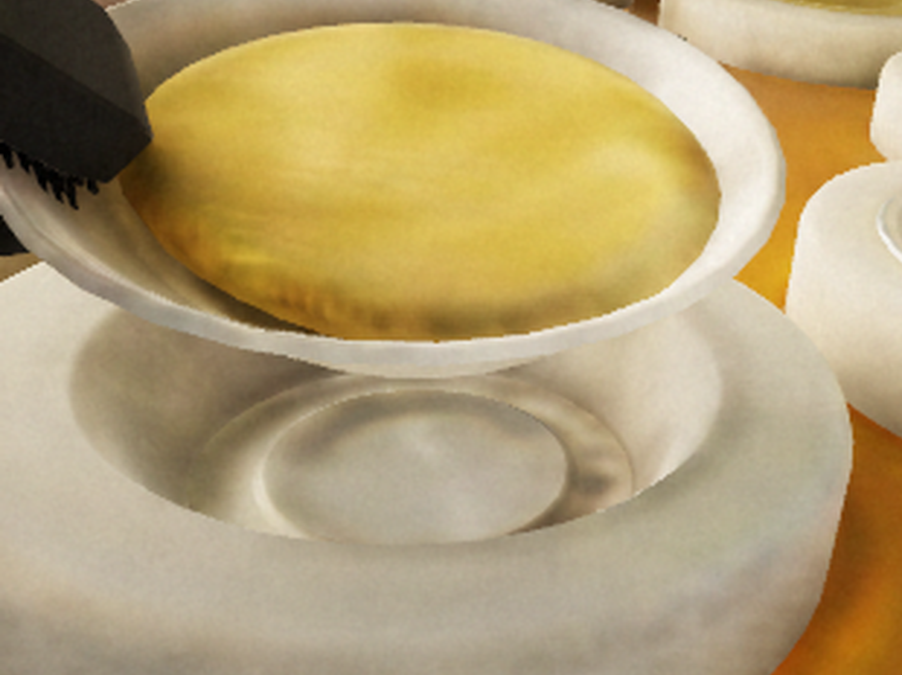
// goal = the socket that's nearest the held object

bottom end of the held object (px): (424, 239)
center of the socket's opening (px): (416, 357)
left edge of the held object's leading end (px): (177, 236)
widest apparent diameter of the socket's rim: 639 px
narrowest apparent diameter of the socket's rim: 306 px
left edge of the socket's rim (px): (78, 351)
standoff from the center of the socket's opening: 15.3 mm
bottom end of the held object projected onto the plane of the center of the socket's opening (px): (424, 362)
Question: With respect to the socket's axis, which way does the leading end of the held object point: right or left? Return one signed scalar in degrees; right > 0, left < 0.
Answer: +2
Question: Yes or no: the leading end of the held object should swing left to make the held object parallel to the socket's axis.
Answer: yes
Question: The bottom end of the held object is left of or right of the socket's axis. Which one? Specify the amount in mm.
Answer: right, 1.0 mm
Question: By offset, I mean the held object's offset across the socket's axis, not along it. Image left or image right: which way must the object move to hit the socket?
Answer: Image left
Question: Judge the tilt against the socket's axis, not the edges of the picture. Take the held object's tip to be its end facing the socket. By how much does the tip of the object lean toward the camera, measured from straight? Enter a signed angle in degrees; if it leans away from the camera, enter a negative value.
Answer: -10°
